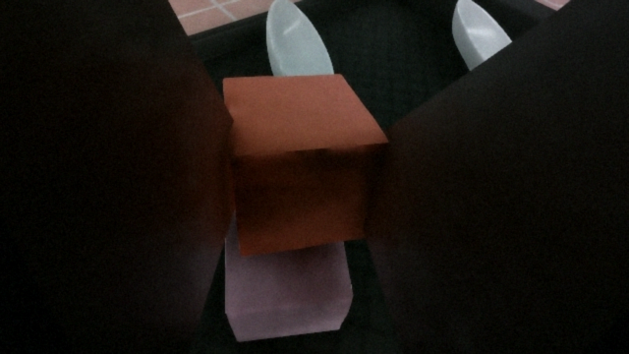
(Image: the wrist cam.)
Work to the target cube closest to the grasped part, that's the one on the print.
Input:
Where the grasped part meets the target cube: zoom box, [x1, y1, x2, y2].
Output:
[110, 44, 420, 354]
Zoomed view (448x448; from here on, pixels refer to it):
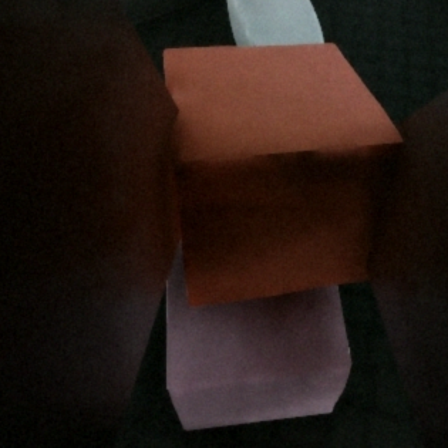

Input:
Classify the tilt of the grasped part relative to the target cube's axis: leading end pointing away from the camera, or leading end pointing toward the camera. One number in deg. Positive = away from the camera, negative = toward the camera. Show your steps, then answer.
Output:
Leading end at (264, 225)
30 mm back along its center line: (270, 95)
If it were straight, that would be at (268, 122)
The difference has a component of 30.7 px away from the camera
At about 4.33 px/mm, that's 30.7 / 4.33 = 7.1 mm
Its top leans asin(7.1 / 30) = 14° that way, so its leading end points toward the camera
Final answer: -14

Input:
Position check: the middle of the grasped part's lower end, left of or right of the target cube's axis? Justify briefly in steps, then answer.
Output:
Leading end at (264, 225), target cube at (253, 292)
Gap along the axis ≈ 5.0 mm
Pushed straight on, it lands at (264, 238)
Its miss has a component of 10.6 px right
Scale that way ≈ 4.86 px/mm
Offset = 10.6 / 4.86 = 2.2 mm
Final answer: right

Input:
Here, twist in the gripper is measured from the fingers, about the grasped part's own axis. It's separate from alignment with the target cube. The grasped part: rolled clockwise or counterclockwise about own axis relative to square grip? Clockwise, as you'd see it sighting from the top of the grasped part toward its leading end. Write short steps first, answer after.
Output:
Across its leading end, its midline runs from (181, 235) to (342, 216)
Square in the fingers, that would run from (182, 224) to (345, 227)
So it's rolled about 12° counterclockwise
Final answer: counterclockwise

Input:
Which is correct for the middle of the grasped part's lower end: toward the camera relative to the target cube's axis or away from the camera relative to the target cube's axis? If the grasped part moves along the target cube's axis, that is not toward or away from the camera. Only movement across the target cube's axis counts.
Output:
away

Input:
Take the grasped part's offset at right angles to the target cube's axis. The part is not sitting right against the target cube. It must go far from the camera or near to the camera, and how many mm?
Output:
Near to the camera, by 12.5 mm.

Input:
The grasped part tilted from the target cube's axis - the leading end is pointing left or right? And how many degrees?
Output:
left, 1°

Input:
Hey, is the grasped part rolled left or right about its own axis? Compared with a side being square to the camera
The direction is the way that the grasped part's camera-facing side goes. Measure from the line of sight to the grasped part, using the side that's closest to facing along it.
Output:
right

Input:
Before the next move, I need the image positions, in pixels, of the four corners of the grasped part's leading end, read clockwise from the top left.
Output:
(175, 179), (318, 166), (372, 282), (188, 310)

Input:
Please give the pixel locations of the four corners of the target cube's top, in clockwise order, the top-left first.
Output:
(165, 227), (324, 215), (355, 369), (161, 393)

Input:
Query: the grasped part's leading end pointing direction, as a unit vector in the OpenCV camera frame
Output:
[-0.07, 0.77, 0.63]
